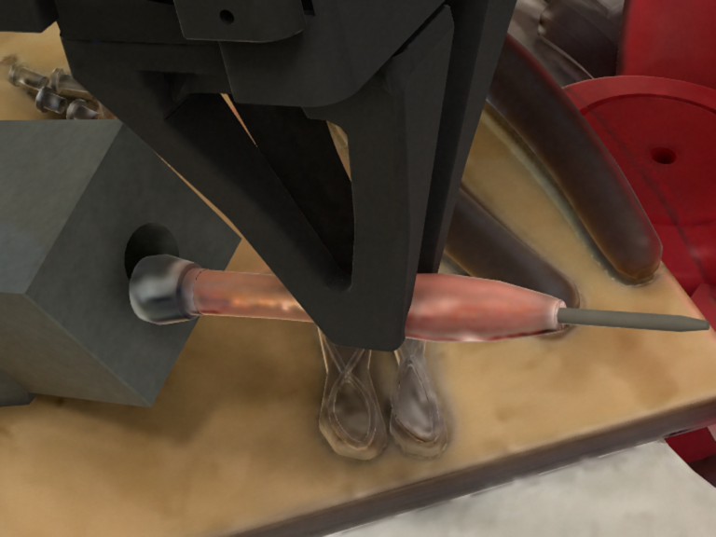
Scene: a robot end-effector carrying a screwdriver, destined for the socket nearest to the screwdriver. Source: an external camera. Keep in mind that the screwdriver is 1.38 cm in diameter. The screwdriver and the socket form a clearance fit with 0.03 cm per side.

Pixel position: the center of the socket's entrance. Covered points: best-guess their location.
[152, 258]

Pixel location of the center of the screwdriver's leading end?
[140, 287]

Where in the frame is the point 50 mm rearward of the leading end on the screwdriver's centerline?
[358, 302]

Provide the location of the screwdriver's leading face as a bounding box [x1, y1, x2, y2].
[123, 258, 157, 317]

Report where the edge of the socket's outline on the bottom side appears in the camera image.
[149, 295]

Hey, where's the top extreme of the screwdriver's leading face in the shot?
[142, 257]

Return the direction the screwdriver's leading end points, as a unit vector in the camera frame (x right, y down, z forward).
[-0.86, -0.05, 0.50]

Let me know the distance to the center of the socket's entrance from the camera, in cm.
46.3 cm

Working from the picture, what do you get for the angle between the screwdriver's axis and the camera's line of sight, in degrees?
55°

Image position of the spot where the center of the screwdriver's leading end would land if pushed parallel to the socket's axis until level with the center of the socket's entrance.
[128, 287]

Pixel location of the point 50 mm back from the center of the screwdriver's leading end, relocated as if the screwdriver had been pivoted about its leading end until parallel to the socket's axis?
[319, 300]

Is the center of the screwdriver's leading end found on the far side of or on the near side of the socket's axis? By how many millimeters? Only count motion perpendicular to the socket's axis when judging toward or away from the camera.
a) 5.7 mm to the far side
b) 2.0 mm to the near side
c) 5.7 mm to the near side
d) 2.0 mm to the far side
c

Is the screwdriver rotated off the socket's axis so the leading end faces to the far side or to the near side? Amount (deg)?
Near side, 14°

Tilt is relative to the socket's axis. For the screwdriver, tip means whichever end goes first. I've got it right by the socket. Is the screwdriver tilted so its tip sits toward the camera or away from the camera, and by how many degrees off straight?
Tip toward the camera, 14°

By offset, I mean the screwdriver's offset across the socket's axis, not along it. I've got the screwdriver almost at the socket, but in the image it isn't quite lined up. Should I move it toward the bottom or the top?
top

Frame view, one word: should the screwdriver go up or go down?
up
